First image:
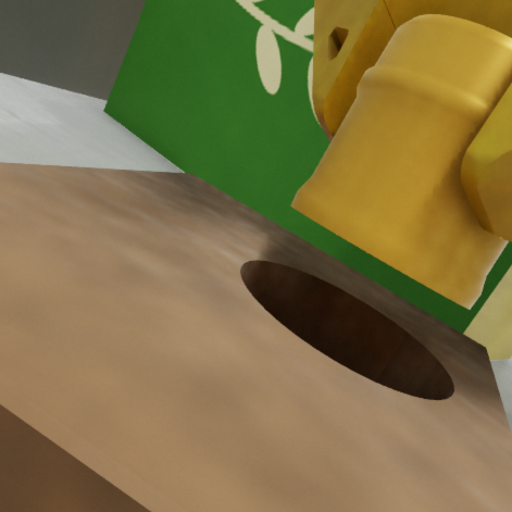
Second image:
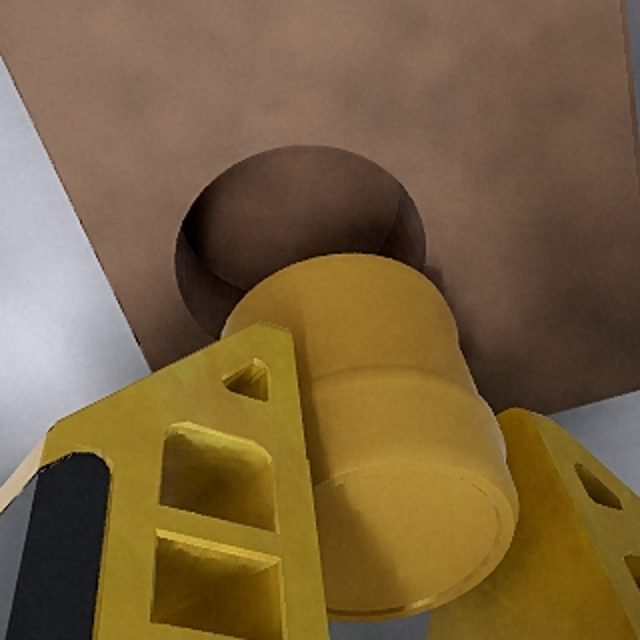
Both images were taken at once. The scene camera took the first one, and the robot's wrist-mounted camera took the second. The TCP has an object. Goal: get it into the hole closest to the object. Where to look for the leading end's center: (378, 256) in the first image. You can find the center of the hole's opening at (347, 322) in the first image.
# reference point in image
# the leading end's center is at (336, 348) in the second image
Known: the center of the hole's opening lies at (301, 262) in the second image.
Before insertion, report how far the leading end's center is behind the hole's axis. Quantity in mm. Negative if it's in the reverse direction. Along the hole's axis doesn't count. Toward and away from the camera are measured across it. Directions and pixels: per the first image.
9

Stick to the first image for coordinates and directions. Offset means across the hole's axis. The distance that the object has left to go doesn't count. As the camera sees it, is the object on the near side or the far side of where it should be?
the far side

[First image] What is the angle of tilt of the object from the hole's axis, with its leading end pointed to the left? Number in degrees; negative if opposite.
0

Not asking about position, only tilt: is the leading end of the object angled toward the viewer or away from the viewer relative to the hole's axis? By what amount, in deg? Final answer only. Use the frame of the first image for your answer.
toward, 7°

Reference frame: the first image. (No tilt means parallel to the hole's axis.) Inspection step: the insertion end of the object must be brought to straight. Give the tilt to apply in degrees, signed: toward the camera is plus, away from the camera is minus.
-7°
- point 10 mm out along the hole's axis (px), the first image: (380, 268)
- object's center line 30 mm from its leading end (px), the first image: (477, 92)
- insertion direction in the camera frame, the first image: [-0.47, 0.84, 0.27]
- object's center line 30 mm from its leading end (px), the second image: (378, 521)
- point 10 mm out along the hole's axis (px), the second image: (308, 298)
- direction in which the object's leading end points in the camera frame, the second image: [-0.11, -0.61, 0.79]
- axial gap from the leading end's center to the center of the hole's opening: 10 mm
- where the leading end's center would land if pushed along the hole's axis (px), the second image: (327, 310)
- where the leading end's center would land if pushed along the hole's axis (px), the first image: (348, 306)
